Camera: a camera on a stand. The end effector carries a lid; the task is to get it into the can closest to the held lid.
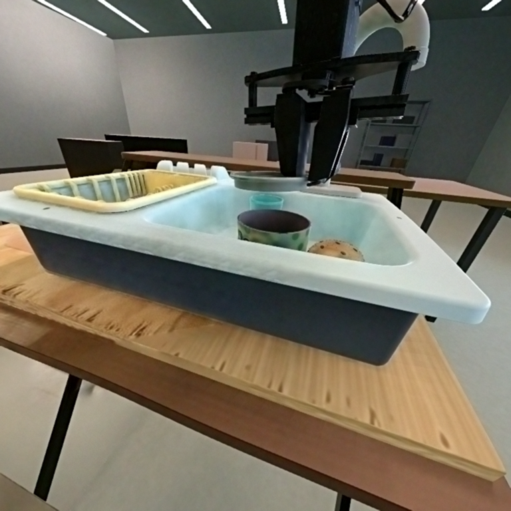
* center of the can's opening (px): (274, 219)
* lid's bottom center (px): (271, 186)
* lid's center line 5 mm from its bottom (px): (271, 179)
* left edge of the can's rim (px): (239, 216)
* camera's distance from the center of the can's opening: 18.4 cm
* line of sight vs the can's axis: 71°
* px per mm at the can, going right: 1.2
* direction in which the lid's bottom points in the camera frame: [-0.01, 0.90, 0.43]
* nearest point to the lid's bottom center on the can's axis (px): (277, 186)
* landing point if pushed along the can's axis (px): (268, 218)
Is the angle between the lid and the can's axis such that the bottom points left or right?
right
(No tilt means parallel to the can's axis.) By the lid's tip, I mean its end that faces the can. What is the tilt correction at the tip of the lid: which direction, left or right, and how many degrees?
Left, 3°
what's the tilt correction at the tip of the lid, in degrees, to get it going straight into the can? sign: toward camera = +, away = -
-3°
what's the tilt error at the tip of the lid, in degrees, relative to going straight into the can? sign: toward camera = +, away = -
+3°
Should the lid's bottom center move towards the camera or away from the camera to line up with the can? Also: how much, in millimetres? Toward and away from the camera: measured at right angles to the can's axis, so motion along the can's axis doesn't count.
Unclear from this view: somewhere between 8 mm towards and 4 mm away. I'd look again from closer, or from another side.
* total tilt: 4°
